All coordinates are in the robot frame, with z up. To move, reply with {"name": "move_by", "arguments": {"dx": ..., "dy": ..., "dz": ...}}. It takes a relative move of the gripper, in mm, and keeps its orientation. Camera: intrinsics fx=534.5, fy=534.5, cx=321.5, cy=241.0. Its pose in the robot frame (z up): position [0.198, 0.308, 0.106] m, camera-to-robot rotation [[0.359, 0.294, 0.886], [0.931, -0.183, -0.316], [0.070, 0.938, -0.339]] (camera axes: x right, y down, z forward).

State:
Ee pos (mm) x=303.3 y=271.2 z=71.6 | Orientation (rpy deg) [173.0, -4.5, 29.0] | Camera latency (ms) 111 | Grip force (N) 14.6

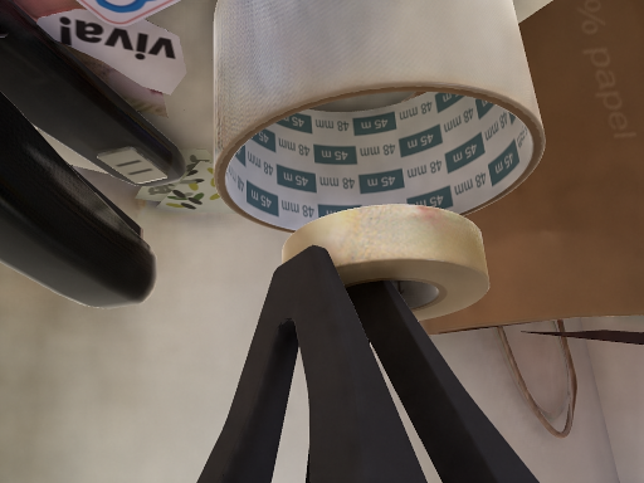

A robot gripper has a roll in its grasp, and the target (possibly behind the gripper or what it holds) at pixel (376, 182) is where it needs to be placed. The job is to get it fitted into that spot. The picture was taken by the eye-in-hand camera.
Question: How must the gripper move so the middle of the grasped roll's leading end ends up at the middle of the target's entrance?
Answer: {"name": "move_by", "arguments": {"dx": 1.7, "dy": 0.5, "dz": -18.6}}
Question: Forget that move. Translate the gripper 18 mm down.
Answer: {"name": "move_by", "arguments": {"dx": 0.0, "dy": 0.0, "dz": -18.0}}
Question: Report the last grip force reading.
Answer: 14.6 N
